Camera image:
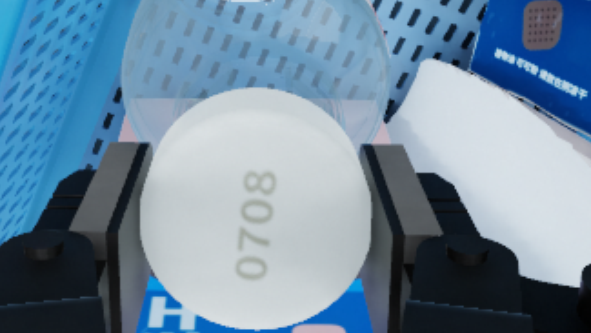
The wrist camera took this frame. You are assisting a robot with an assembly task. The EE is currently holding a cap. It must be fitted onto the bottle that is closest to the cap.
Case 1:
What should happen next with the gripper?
Tilt the cap's tail end 10° to the far side, pivoting on its leading end. Move the cap 2.7 mm to the far side. Then slide it straight on.

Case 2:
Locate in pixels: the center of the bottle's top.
(259, 157)

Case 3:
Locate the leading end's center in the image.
(255, 188)

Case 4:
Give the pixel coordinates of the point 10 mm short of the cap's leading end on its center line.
(255, 210)

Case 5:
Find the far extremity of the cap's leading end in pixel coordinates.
(258, 286)

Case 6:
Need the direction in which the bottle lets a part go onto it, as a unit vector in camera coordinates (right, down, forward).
[0.01, -0.40, 0.92]

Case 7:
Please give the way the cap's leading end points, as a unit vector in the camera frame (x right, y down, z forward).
[0.03, -0.24, 0.97]

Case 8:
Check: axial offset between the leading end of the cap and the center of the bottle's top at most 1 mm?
no

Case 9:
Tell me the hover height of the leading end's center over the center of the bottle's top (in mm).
16.1

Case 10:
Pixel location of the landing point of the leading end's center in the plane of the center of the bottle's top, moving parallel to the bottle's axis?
(254, 144)
